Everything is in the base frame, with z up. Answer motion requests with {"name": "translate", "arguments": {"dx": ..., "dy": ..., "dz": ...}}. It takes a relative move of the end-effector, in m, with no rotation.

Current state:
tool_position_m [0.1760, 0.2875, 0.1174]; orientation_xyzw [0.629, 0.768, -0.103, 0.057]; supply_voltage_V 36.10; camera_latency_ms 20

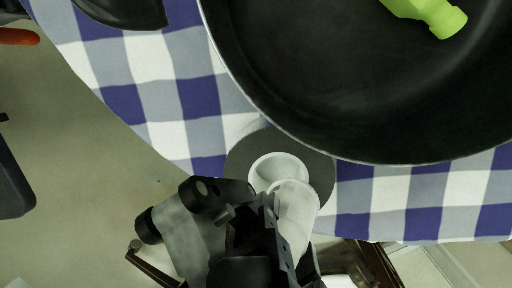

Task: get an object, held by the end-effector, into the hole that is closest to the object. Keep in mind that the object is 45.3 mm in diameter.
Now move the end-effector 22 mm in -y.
{"name": "translate", "arguments": {"dx": 0.0000, "dy": -0.0220, "dz": 0.0000}}
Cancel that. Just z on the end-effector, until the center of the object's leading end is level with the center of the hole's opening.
{"name": "translate", "arguments": {"dx": 0.0000, "dy": 0.0000, "dz": -0.0282}}
